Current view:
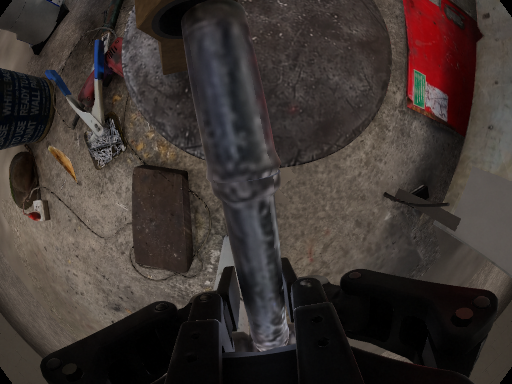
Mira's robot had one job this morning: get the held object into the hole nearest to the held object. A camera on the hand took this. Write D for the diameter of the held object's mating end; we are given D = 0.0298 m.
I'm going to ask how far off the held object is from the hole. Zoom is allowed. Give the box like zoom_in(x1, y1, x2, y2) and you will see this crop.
zoom_in(80, 0, 370, 290)
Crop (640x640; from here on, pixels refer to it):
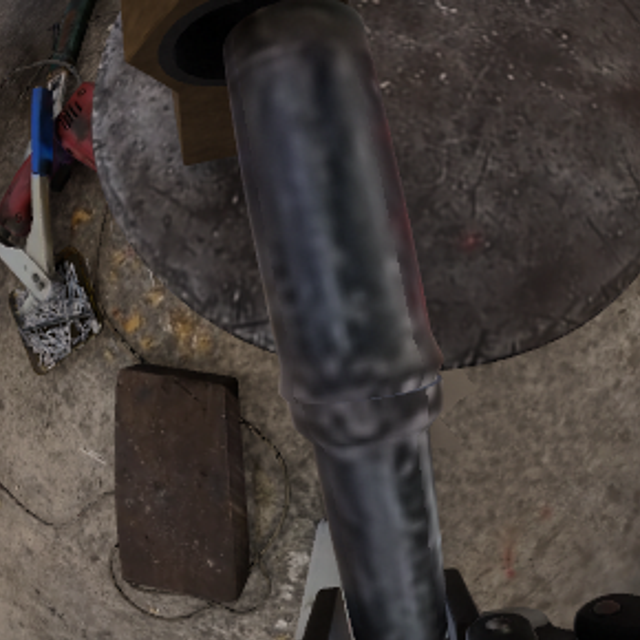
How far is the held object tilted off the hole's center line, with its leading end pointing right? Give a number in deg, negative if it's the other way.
1
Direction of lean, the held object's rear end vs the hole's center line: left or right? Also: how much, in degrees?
Left, 1°
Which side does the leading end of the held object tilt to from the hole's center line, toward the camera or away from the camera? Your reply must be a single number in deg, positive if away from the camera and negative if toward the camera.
2
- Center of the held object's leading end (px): x=293, y=40
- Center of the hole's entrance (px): x=248, y=42
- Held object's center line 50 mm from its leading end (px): x=339, y=258
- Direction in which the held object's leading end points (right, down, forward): [-0.20, -0.95, -0.23]
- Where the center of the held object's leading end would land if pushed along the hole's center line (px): x=293, y=36
